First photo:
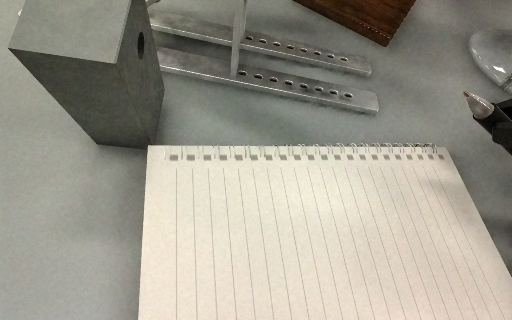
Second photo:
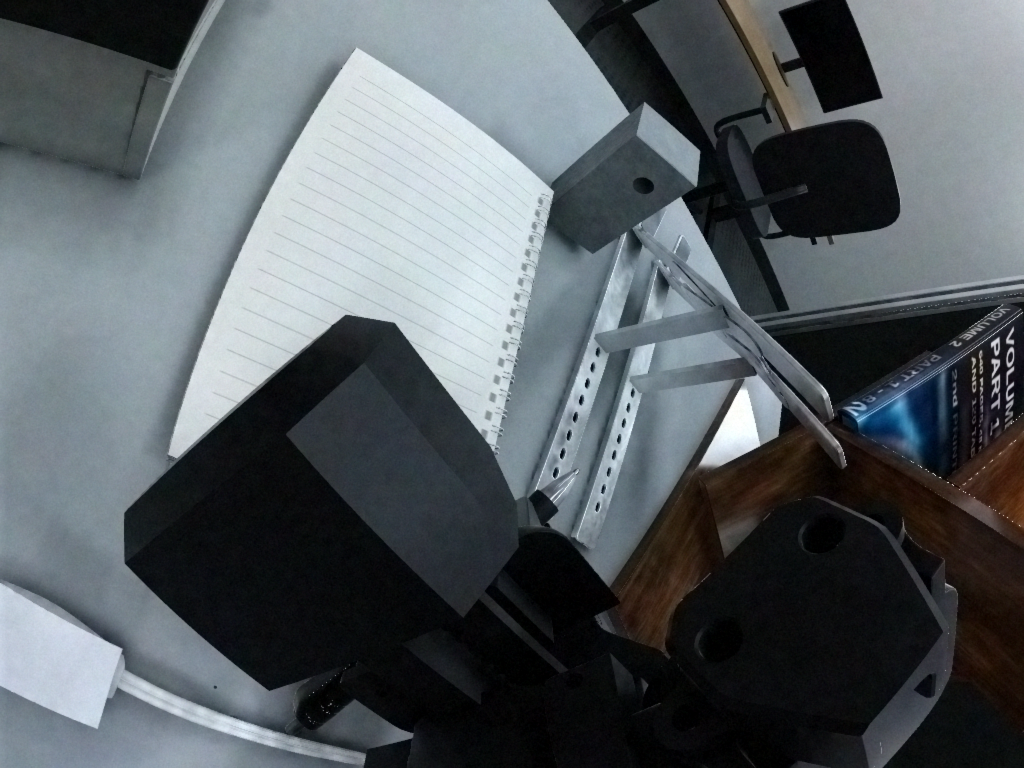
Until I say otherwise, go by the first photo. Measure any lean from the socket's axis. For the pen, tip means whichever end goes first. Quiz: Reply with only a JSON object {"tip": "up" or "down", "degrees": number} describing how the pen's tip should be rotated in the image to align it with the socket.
{"tip": "down", "degrees": 28}

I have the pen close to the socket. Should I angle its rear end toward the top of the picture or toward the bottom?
Top

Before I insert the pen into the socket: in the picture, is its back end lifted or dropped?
Dropped

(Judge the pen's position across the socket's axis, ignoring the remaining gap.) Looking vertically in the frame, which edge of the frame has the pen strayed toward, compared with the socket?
The top edge

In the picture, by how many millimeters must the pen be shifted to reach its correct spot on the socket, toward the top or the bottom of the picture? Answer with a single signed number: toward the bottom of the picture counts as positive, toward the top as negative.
+2.3 mm
